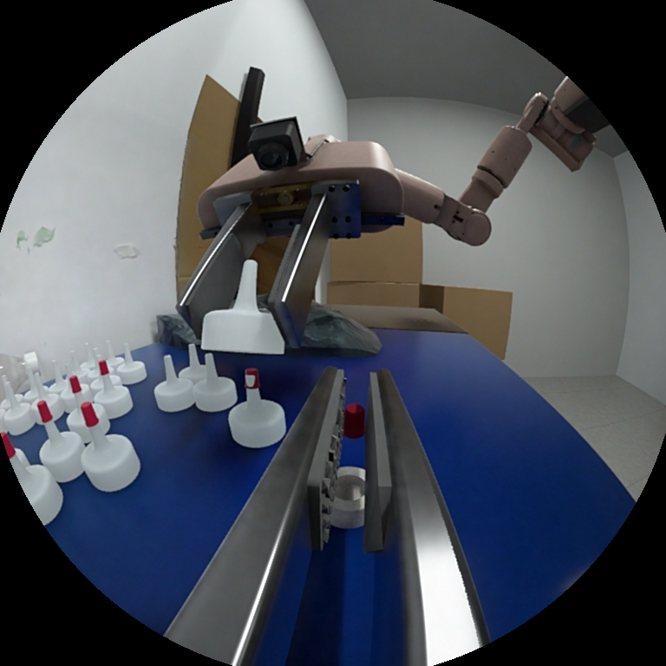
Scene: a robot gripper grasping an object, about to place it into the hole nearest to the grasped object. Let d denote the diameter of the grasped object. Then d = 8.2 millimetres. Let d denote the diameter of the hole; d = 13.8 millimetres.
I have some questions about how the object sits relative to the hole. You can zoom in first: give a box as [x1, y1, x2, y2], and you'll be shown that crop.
[250, 360, 420, 530]
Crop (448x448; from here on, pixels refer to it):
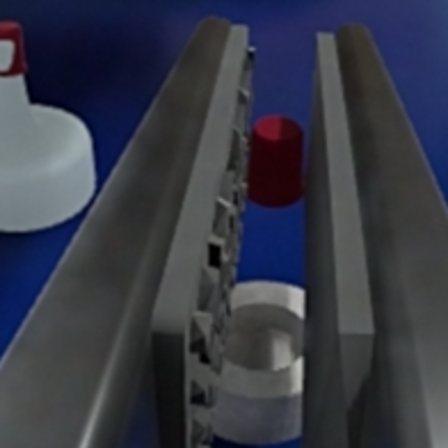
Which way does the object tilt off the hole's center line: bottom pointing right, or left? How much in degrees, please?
1° left
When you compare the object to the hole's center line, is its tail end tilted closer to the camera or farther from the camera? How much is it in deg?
2° closer
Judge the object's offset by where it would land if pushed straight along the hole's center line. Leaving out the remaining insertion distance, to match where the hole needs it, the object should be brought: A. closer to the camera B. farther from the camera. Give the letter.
A
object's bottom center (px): (273, 189)
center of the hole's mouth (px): (261, 335)
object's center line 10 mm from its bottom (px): (278, 127)
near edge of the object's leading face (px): (272, 209)
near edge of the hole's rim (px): (259, 371)
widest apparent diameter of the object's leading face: 62 px
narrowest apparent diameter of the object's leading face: 37 px
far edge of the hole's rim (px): (264, 302)
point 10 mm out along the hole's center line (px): (264, 289)
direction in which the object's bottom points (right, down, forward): [-0.02, 0.97, 0.24]
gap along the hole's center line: 22.8 mm
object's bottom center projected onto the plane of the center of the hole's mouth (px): (267, 305)
